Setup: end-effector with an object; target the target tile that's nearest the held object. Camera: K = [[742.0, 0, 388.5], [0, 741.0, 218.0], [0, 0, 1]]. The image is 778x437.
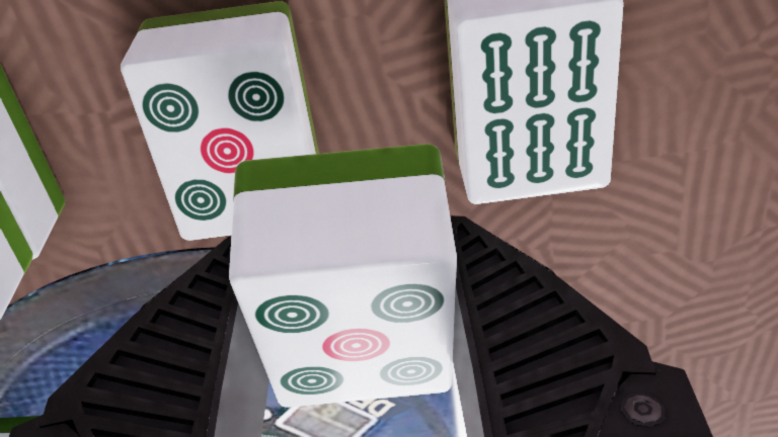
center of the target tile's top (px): (227, 151)
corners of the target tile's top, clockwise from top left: (115, 62), (282, 40), (322, 226), (181, 244)
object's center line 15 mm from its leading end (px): (353, 297)
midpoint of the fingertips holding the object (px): (353, 280)
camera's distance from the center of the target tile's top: 17.6 cm
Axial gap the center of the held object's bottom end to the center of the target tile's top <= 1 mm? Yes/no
no
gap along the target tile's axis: 31 mm
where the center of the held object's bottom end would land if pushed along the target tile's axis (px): (346, 151)
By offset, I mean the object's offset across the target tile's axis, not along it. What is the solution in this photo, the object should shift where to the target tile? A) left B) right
A
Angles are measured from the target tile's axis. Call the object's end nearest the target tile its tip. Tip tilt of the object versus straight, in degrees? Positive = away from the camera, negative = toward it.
-15°
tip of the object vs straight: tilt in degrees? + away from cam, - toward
-15°
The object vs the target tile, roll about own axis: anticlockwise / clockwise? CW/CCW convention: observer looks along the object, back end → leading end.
clockwise
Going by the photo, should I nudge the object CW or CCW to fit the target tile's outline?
Nudge it 3° CCW.
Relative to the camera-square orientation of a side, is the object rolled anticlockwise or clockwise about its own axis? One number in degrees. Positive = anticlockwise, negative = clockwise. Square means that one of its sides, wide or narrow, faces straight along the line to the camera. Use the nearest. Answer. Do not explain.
3
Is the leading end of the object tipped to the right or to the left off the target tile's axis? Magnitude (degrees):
4 degrees left
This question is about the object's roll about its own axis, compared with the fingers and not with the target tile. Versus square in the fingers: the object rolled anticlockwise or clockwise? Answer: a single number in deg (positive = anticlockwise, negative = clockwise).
-1
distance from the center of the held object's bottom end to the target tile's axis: 27 mm
